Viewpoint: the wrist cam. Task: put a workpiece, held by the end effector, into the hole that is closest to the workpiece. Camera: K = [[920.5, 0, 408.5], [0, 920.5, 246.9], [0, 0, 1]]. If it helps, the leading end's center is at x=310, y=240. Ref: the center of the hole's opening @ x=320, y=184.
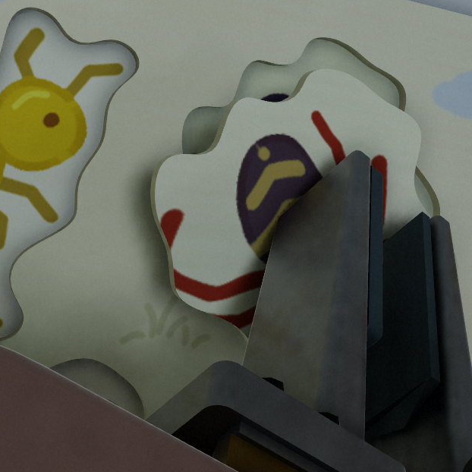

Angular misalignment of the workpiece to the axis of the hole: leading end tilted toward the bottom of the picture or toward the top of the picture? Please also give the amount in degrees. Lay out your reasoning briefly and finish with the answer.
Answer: Leading end at x=310, y=240
10 mm back along its center line: x=331, y=246
If it were straight, that would be at x=330, y=244
The difference has a component of 1.9 px toward the bottom of the picture
At about 5.32 px/mm, that's 1.9 / 5.32 = 0.4 mm
Its tail end leans asin(0.4 / 10) = 2° that way, so its leading end points toward the top of the picture
Final answer: Up, 2°
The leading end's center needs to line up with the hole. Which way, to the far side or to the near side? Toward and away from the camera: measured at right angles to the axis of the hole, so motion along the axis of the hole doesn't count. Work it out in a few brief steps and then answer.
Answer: Leading end at x=310, y=240, hole at x=320, y=184
Gap along the axis ≈ 28.5 mm
Pushed straight in, it lands at x=262, y=231
Its miss has a component of 52.5 px to the near side
Scale that way ≈ 4.13 px/mm
Offset = 52.5 / 4.13 = 12.7 mm
Final answer: Far side
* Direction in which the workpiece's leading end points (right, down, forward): [-0.47, -0.11, 0.87]
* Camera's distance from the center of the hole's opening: 21.4 cm
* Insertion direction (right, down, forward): [-0.47, -0.08, 0.88]
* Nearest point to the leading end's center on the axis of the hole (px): x=374, y=187
